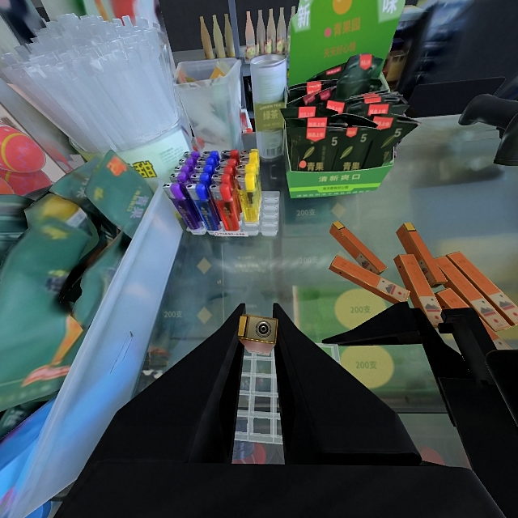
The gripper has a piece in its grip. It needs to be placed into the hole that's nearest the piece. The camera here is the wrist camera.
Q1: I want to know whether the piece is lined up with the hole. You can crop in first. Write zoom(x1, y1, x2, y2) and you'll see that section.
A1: zoom(220, 290, 320, 390)
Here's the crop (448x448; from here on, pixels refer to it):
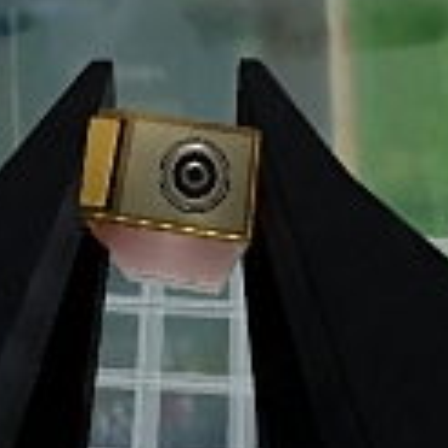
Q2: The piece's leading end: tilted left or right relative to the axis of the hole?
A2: Left
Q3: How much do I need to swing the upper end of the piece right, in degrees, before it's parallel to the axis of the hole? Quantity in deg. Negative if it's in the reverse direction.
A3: -4
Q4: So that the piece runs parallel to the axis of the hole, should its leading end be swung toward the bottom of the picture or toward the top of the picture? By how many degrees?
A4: 0°
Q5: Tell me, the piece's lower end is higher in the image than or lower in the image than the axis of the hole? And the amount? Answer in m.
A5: Higher, 0.0002 m
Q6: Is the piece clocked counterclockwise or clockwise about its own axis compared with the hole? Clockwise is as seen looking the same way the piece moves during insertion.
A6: Clockwise
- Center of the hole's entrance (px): (194, 266)
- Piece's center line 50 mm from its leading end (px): (174, 215)
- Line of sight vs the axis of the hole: 6°
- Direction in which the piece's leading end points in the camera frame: [0.01, 0.52, 0.86]
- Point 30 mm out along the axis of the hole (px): (185, 249)
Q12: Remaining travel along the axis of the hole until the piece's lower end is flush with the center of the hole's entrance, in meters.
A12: Hard to tell from nearly end-on: about 0.0090 to 0.0290 m. A look from the side would help.
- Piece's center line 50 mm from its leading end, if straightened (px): (151, 213)
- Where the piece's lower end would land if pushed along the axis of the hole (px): (184, 265)
